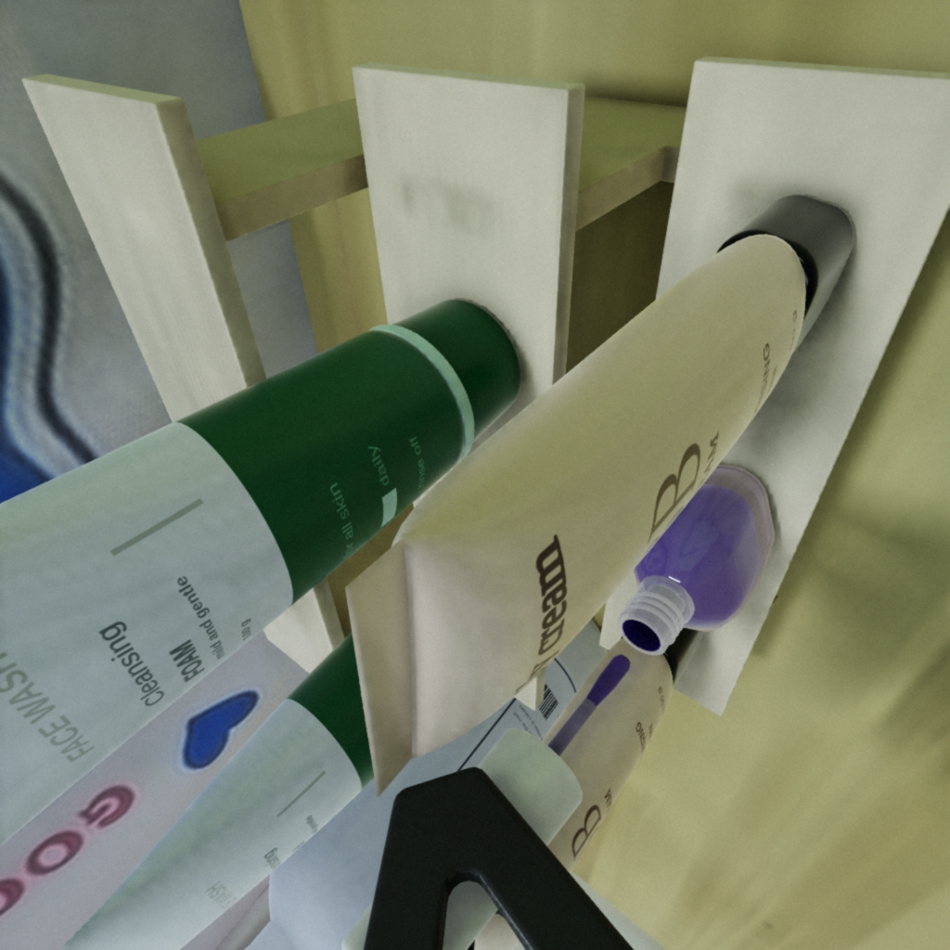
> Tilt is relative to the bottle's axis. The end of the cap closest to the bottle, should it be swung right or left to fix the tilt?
It should be swung left.
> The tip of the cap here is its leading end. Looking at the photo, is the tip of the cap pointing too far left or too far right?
It's pointing too far right.
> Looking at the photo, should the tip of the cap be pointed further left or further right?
It should be pointed further left.
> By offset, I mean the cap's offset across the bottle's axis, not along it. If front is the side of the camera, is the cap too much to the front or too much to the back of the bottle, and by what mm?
Too much to the front, 8.3 mm.
